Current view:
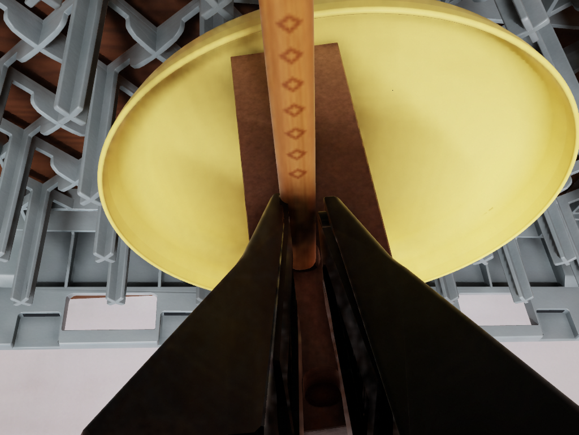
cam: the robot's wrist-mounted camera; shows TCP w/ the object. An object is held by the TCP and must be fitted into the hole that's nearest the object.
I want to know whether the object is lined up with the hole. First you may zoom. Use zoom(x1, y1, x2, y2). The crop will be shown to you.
zoom(240, 200, 360, 320)
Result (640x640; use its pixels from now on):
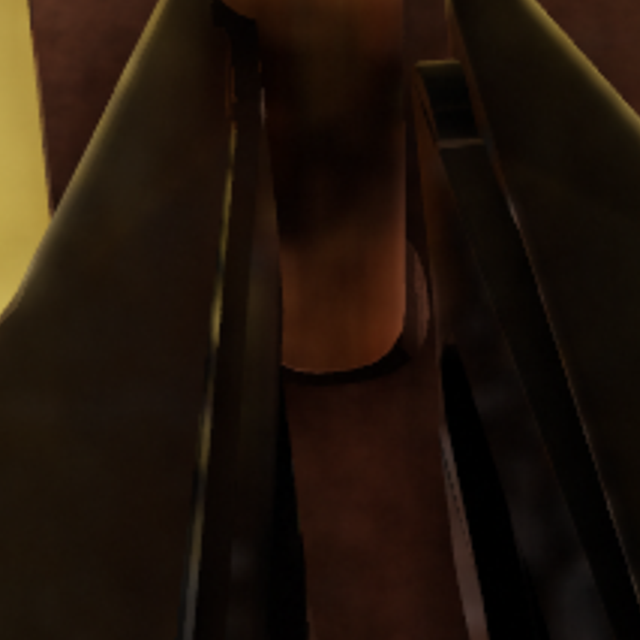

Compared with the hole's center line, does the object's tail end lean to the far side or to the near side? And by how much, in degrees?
0°
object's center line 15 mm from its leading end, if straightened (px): [312, 146]

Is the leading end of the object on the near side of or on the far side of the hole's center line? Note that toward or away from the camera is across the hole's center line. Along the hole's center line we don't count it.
near side

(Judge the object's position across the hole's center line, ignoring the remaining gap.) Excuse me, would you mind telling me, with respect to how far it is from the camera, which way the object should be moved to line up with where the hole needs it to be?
Farther from the camera
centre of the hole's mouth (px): [333, 300]
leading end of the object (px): [328, 315]
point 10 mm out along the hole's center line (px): [323, 193]
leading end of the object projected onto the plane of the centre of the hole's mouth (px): [331, 346]
